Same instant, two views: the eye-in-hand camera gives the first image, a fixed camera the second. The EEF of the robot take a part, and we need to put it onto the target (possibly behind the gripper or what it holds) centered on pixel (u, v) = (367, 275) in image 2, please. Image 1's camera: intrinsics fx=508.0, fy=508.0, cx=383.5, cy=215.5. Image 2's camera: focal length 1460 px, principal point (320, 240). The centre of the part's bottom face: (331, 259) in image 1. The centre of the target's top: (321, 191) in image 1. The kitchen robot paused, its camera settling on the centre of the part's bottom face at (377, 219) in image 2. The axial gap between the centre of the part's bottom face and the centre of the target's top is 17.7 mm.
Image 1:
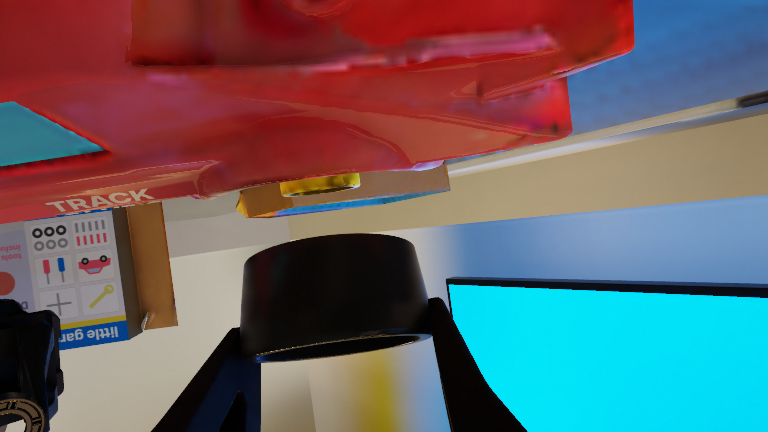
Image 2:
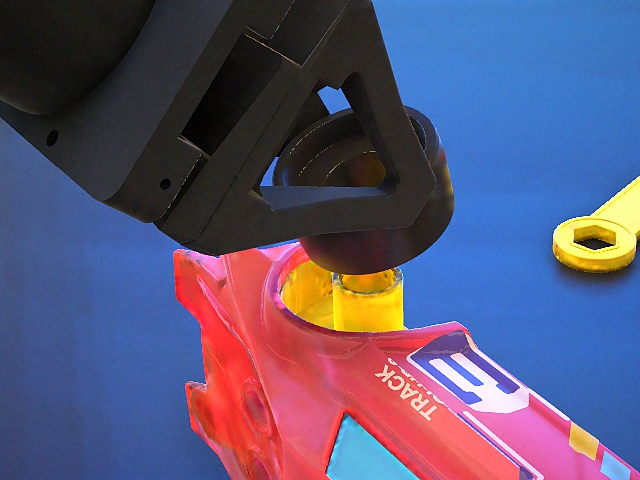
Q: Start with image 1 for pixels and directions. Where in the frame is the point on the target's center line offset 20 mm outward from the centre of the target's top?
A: (331, 269)
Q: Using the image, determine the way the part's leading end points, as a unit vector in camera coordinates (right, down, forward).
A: [-0.13, -0.94, 0.32]
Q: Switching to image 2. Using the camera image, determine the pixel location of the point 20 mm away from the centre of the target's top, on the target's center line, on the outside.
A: (366, 215)
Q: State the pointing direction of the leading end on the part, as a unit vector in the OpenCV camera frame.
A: [0.31, 0.72, 0.62]
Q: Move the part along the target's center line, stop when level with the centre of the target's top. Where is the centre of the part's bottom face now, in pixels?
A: (378, 272)
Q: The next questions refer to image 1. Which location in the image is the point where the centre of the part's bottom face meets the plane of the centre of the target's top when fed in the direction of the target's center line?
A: (322, 192)
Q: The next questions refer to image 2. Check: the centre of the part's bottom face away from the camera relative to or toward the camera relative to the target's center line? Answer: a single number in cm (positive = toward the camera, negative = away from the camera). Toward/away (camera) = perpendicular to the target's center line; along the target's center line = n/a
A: -0.15
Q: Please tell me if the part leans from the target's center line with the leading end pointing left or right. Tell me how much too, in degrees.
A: right, 16.1°
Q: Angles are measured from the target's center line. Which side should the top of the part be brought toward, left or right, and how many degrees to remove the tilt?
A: Right, 16.1°
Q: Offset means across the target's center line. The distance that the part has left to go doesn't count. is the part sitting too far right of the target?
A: yes
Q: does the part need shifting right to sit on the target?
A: no
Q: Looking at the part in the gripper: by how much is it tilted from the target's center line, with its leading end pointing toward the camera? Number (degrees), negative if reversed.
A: -9.3
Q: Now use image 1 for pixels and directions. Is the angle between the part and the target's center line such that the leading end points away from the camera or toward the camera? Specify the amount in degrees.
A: away, 18.5°
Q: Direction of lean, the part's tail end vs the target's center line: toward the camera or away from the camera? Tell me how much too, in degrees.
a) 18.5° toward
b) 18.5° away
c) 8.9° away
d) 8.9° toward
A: a
